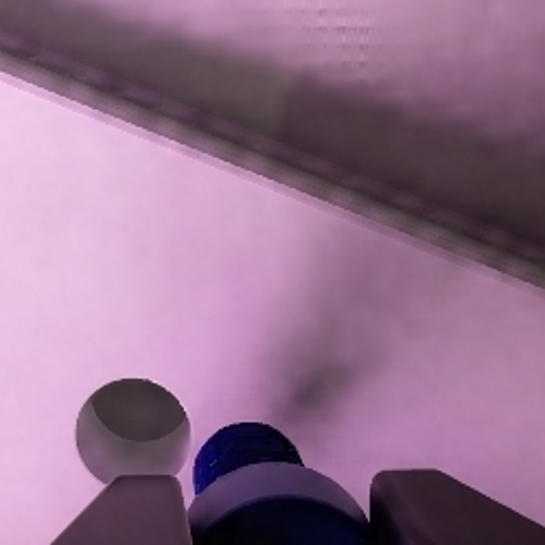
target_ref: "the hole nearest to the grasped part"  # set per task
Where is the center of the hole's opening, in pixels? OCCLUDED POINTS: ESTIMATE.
x=133, y=435
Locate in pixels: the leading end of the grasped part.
x=247, y=474
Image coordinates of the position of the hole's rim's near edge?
x=136, y=379
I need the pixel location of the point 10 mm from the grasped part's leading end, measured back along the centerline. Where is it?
x=258, y=512
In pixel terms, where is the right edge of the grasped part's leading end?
x=303, y=478
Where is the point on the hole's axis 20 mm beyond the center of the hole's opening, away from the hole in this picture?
x=119, y=516
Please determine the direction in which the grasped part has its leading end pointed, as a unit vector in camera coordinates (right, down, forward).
[0.05, -0.03, 1.00]
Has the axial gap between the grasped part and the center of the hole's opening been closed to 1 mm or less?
No
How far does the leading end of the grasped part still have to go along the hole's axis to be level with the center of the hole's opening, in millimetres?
6.7 mm
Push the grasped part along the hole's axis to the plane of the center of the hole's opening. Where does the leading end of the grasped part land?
x=246, y=449
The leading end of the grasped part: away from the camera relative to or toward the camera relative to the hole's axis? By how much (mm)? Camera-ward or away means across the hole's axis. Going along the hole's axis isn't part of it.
Away, 0.4 mm
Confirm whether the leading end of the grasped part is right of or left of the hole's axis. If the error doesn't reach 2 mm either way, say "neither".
Right
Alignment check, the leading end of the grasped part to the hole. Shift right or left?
Left
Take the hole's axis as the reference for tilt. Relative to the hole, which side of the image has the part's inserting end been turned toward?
Left
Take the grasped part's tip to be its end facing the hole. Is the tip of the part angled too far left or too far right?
Too far left
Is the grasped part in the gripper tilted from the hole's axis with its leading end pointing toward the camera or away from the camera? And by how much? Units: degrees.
Away, 2°
